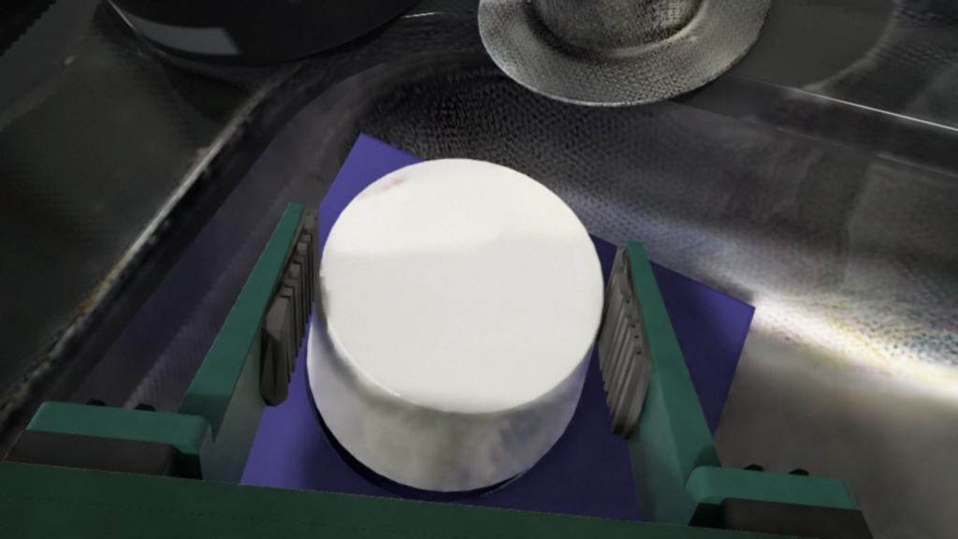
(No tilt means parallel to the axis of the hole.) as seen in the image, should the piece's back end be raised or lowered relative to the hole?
it should be lowered.

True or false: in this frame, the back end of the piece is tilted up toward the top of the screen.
True

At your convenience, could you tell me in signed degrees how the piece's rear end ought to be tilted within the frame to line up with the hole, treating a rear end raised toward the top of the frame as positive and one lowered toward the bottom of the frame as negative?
-10°

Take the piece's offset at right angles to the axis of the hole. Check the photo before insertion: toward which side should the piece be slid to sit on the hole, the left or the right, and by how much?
The left, 1.1 mm
